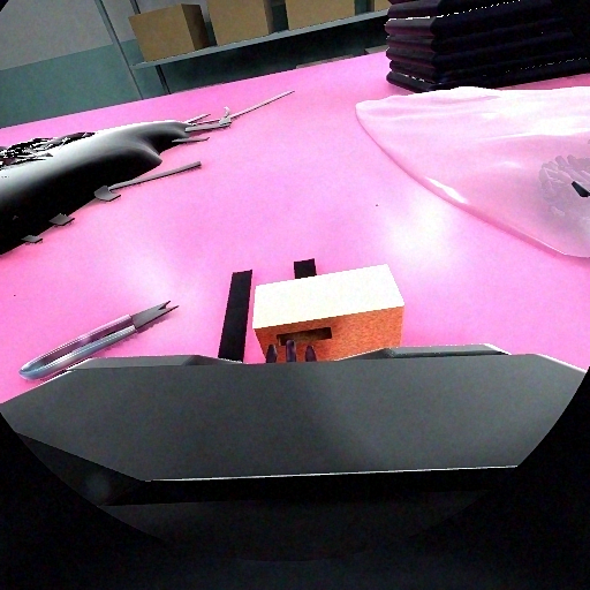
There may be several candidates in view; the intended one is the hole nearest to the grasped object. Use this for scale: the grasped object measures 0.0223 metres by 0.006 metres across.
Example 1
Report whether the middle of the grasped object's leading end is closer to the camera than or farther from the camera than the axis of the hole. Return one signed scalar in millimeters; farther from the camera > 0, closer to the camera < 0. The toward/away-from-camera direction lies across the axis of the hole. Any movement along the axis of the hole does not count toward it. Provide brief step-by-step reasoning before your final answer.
Leading end at (290, 342), hole at (304, 336)
Gap along the axis ≈ 2.9 mm
Pushed straight in, it lands at (290, 337)
Its miss has a component of 0.4 px closer to the camera
Scale that way ≈ 1.48 px/mm
Offset = 0.4 / 1.48 = 0.3 mm
So: -0.3
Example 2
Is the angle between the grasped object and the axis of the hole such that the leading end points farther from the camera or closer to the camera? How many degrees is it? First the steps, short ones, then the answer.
If it were straight, the grasped object would be seen about 50° from end-on
It's seen about 51° from end-on
Its back end leans 51 - 50 = 1° farther from the camera, so its leading end points closer to the camera
So: 1 deg closer
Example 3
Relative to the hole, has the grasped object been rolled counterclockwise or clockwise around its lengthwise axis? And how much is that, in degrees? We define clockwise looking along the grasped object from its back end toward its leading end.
15 deg clockwise
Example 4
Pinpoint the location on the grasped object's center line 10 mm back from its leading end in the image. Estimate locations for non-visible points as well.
(291, 361)
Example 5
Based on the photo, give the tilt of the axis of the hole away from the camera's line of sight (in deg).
49
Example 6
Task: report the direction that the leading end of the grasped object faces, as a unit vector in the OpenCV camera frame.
[-0.04, -0.68, 0.74]
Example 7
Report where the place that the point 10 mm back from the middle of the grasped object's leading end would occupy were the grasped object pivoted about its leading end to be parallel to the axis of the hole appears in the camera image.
(291, 360)
